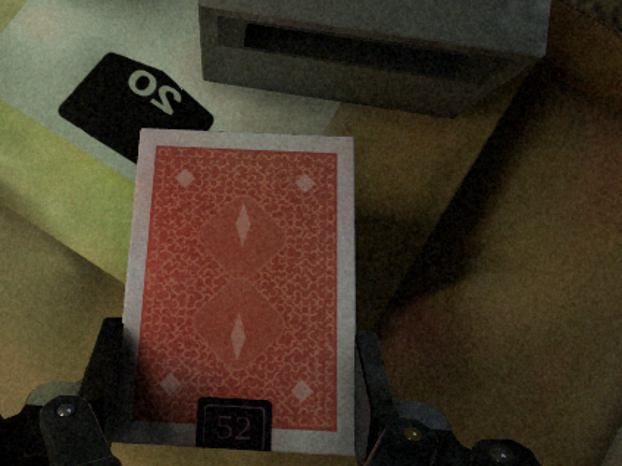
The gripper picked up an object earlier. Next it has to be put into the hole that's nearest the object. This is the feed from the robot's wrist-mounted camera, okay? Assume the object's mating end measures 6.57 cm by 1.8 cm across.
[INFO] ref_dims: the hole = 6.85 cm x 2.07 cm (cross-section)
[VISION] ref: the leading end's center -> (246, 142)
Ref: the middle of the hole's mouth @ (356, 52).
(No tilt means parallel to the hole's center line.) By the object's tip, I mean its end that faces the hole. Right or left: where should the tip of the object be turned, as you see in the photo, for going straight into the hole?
right
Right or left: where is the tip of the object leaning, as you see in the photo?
left
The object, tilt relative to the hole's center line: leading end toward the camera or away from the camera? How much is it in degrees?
Away, 10 deg
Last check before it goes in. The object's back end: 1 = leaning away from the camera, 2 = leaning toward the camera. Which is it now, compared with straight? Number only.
2
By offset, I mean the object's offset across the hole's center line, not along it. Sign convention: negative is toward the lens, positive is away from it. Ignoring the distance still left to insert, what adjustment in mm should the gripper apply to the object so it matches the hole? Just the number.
-11.7
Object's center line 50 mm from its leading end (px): (239, 299)
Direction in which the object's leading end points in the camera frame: [0.05, -0.95, 0.31]
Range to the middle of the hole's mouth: 21.8 cm
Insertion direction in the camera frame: [0.16, -0.98, 0.12]
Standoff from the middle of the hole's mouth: 29.7 mm
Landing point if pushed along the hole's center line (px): (260, 53)
